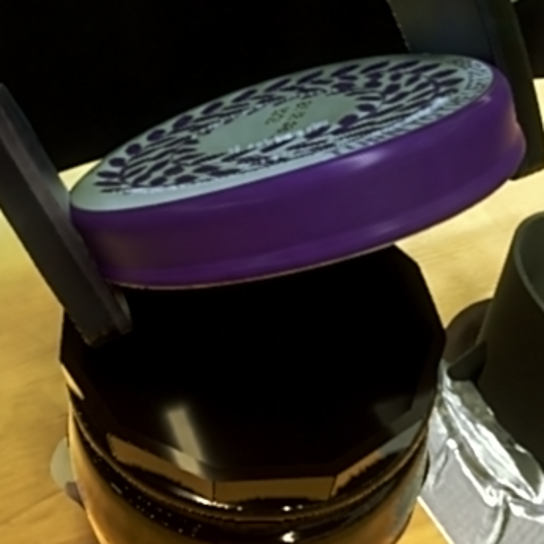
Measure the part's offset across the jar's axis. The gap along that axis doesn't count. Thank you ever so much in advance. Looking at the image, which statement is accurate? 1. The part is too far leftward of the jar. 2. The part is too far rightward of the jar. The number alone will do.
2
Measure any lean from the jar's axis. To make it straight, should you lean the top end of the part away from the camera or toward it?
toward
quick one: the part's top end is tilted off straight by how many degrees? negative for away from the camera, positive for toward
-17°
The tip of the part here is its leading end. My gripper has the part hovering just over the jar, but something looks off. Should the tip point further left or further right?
Further left.
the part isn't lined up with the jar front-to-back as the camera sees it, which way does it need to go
forward, toward the camera
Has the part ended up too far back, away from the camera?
Yes
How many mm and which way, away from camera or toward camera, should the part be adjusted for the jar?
12 mm toward the camera.
